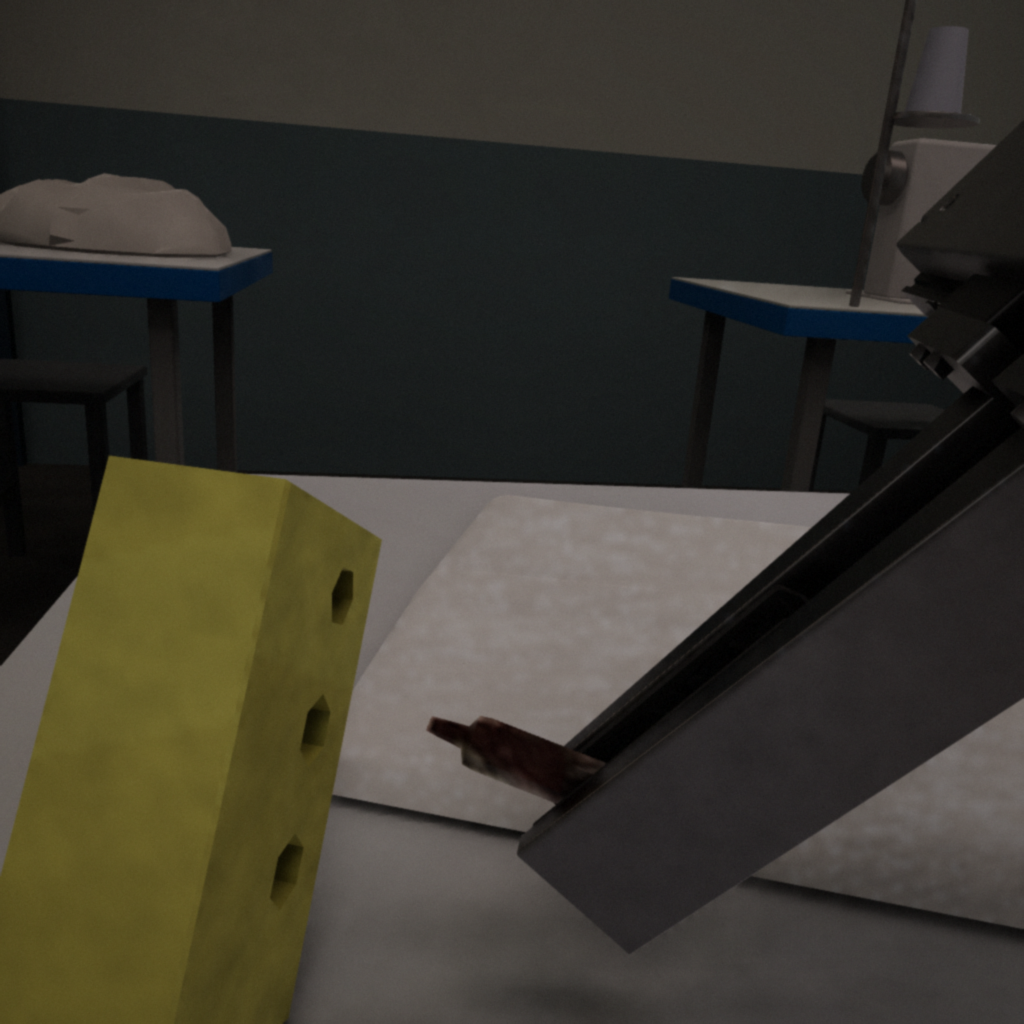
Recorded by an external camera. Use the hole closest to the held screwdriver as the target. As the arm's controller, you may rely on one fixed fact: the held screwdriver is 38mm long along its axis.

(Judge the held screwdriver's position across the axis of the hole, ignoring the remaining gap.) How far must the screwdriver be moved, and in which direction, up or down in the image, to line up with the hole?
4 mm down
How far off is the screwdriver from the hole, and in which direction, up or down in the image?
4 mm up
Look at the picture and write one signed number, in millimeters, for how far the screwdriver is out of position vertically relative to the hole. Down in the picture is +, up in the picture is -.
-4 mm
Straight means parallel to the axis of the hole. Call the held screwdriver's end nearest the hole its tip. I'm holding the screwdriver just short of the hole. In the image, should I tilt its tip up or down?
Down
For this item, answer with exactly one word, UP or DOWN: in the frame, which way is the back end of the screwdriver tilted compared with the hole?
DOWN
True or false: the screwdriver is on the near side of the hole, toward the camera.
False
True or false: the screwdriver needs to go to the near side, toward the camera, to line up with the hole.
True
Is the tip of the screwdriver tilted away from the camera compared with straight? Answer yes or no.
no
